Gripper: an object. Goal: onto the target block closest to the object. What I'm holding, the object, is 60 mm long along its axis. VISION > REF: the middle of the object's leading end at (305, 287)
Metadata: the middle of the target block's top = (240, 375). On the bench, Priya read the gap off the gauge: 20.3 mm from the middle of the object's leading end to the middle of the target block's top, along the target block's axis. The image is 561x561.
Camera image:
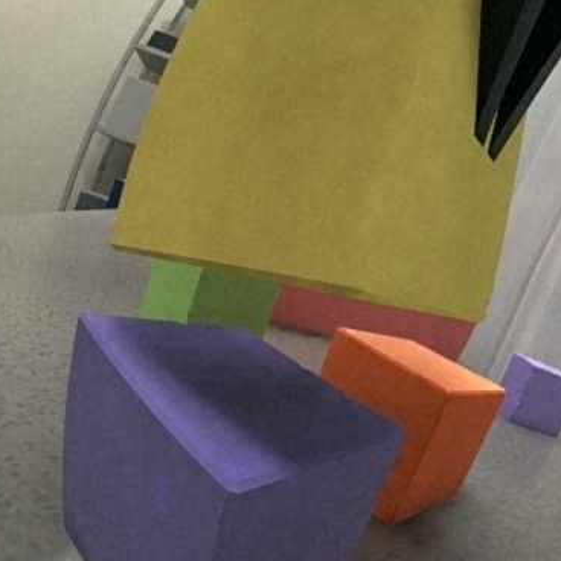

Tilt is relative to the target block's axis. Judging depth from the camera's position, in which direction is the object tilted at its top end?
Away from the camera's position
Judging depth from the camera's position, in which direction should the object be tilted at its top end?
Toward the camera's position
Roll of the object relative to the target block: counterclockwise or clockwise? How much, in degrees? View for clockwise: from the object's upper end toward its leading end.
counterclockwise, 1°
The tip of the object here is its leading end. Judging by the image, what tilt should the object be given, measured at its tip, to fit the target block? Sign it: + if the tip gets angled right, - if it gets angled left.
-10°
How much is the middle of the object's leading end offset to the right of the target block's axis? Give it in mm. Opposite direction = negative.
6
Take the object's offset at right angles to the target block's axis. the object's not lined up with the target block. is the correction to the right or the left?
to the left
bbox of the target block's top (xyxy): [77, 309, 411, 491]
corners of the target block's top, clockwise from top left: (77, 309), (245, 326), (411, 429), (233, 491)
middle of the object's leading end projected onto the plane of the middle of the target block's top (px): (270, 385)
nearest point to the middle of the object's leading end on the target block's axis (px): (274, 275)
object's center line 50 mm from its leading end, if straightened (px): (414, 55)
